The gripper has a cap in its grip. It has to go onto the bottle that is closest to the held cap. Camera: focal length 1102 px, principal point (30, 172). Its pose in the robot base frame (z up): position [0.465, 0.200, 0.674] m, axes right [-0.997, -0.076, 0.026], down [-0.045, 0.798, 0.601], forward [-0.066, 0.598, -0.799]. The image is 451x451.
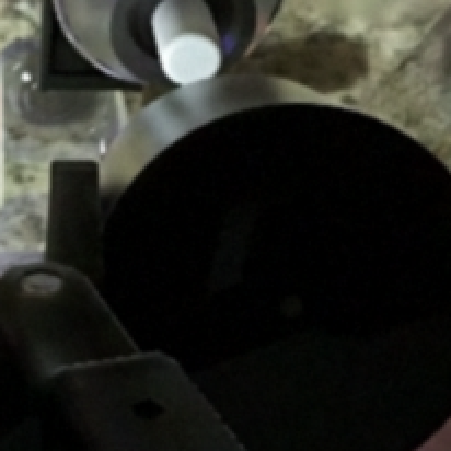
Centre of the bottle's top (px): (192, 62)
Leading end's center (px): (238, 227)
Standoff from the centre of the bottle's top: 0.0409 m
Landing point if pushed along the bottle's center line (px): (202, 94)
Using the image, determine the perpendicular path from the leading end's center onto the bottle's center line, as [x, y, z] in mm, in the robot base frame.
[3.1, -7.3, 0.0]
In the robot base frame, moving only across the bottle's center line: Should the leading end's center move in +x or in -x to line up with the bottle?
+x
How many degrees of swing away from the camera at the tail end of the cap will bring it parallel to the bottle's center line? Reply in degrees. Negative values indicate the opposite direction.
27
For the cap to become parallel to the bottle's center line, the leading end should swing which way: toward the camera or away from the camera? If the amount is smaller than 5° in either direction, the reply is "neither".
Toward
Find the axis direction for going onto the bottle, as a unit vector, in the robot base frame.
[0.00, 0.00, -1.00]
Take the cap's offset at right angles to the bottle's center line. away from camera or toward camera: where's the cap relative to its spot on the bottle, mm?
away from camera, 7.9 mm
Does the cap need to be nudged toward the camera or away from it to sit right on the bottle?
Toward it
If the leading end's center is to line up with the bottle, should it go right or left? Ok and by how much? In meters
Left, 0.0001 m
